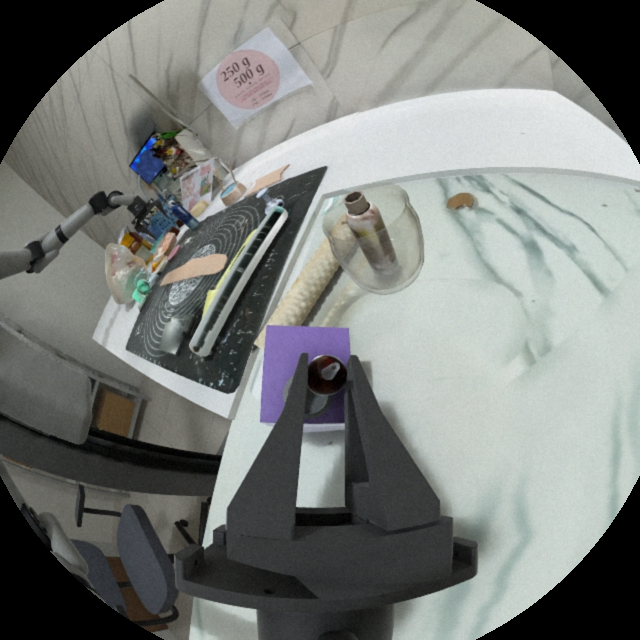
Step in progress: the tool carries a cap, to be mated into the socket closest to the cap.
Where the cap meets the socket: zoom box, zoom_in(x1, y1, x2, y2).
zoom_in(270, 320, 400, 450)
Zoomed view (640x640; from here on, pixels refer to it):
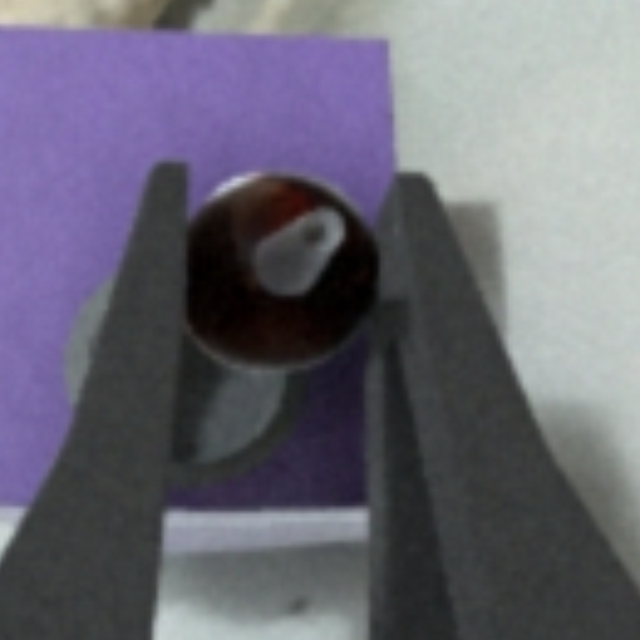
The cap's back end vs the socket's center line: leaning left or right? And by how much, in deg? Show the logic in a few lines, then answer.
Leading end at [265, 283]
30 mm back along its center line: [301, 249]
If it were straight, that would be at [304, 198]
The difference has a component of 3.9 px left
At about 11.36 px/mm, that's 3.9 / 11.36 = 0.3 mm
Its back end leans asin(0.3 / 30) = 1° that way, so its leading end points right
Final answer: 1 degree left
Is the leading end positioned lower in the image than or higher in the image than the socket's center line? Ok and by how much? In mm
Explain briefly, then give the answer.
Leading end at [265, 283], socket at [187, 366]
Gap along the axis ≈ 5.9 mm
Pushed straight in, it lands at [259, 295]
Its miss has a component of 73.1 px toward the top of the picture
Scale that way ≈ 8.48 px/mm
Offset = 73.1 / 8.48 = 8.6 mm
Final answer: 8.6 mm higher
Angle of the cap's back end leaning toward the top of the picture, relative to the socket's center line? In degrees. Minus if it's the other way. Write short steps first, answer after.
Leading end at [265, 283]
30 mm back along its center line: [301, 249]
If it were straight, that would be at [304, 198]
The difference has a component of 49.5 px toward the bottom of the picture
At about 10.91 px/mm, that's 49.5 / 10.91 = 4.5 mm
Its back end leans asin(4.5 / 30) = 9° that way, so its leading end points toward the top of the picture
Final answer: -9
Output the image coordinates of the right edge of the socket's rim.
[286, 368]
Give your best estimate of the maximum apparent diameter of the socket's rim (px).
199
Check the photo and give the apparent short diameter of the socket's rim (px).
190
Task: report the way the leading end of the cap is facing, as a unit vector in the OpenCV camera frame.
[-0.09, 0.33, 0.94]
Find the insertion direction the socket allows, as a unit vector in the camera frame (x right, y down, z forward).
[-0.10, 0.46, 0.88]
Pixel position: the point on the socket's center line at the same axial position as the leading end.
[190, 357]
